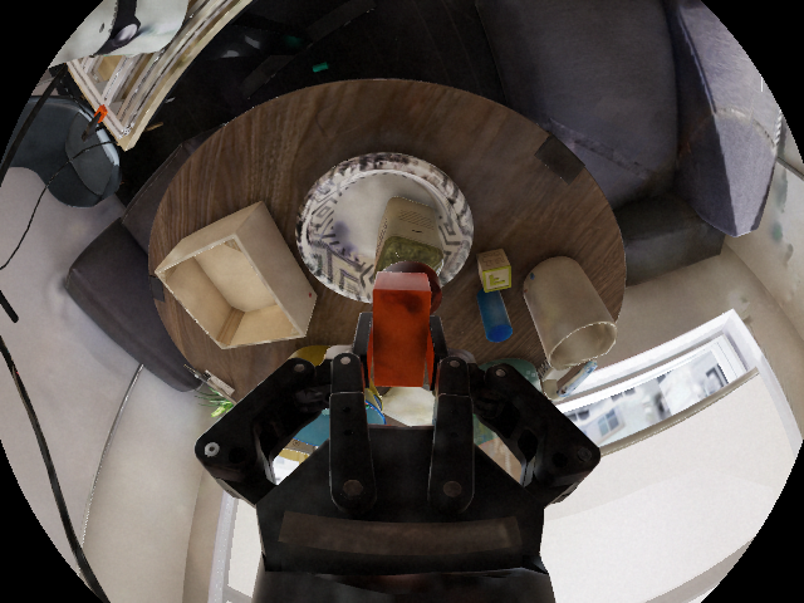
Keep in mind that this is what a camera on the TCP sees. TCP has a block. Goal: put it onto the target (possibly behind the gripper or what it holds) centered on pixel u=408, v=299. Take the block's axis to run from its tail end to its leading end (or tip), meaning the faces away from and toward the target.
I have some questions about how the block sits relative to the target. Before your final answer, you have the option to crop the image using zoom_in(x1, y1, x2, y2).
zoom_in(350, 250, 490, 390)
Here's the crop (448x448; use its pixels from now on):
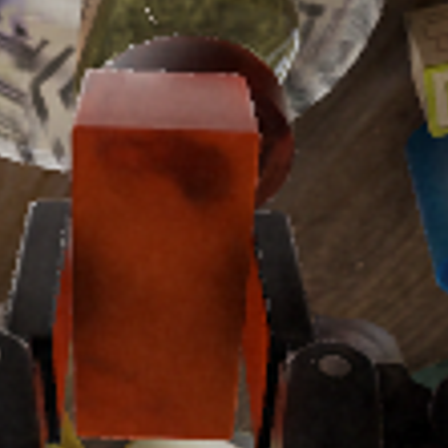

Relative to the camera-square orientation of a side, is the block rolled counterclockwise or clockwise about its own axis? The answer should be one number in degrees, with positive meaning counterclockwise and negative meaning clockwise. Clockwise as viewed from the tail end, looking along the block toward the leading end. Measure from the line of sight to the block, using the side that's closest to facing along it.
-1

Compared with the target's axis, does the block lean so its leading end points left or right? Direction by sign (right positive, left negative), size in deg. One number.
0

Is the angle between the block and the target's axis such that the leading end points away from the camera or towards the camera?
Away
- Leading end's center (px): (159, 220)
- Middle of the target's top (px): (187, 158)
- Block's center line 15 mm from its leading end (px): (159, 259)
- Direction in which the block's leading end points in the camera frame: [0.00, -0.40, 0.92]
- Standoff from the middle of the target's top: 17 mm
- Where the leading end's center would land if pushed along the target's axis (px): (160, 158)
